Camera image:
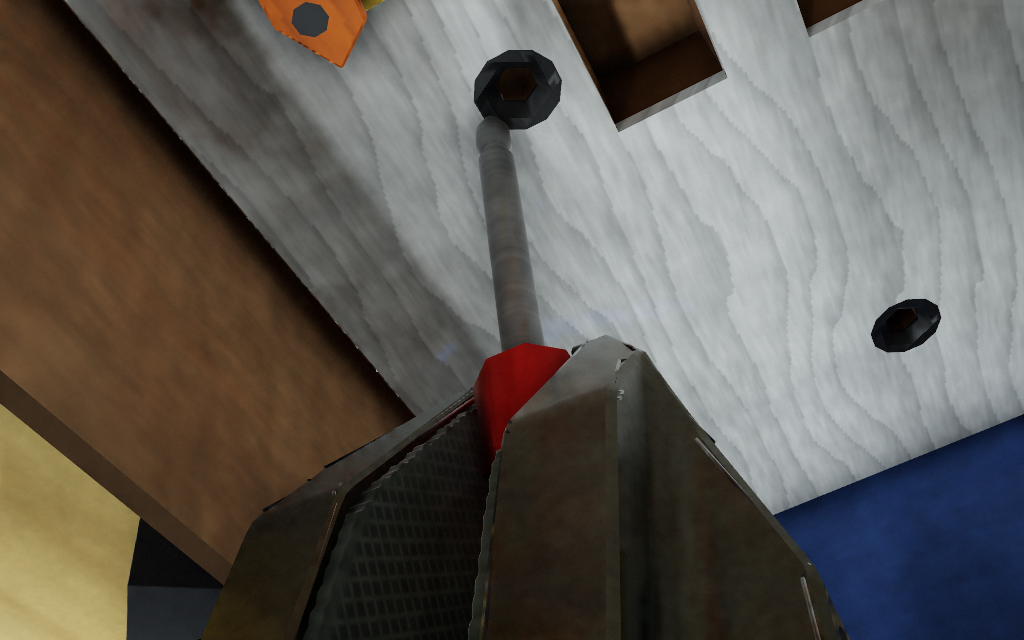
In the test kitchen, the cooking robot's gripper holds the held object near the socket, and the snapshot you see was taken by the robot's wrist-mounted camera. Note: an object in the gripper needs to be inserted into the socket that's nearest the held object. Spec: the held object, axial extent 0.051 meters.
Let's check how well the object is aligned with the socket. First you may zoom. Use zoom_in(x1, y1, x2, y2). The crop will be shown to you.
zoom_in(370, 30, 640, 300)
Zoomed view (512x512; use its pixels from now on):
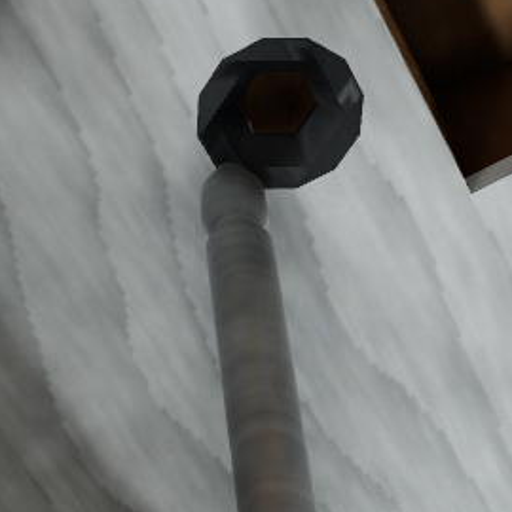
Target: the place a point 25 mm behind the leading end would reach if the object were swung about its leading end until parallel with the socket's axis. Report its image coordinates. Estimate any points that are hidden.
(280, 412)
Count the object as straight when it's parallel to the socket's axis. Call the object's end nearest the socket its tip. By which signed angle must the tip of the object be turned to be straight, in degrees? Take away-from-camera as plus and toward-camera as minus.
+4°
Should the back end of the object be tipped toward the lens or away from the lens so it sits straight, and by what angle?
Toward the lens, 4°
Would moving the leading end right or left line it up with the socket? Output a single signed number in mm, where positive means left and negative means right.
-4
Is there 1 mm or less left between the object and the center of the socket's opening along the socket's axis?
yes
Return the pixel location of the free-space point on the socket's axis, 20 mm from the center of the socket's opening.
(328, 294)
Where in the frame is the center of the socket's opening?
(280, 115)
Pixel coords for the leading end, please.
(228, 172)
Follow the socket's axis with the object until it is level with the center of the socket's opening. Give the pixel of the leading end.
(226, 165)
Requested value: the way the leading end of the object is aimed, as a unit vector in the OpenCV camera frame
[-0.10, -0.70, 0.71]
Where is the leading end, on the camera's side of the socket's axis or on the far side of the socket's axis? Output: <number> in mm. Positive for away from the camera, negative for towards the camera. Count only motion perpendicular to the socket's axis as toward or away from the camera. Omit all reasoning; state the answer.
2
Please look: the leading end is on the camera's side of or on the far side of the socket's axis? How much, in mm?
far side, 2 mm
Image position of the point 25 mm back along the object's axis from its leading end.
(267, 443)
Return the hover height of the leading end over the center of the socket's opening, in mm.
1 mm
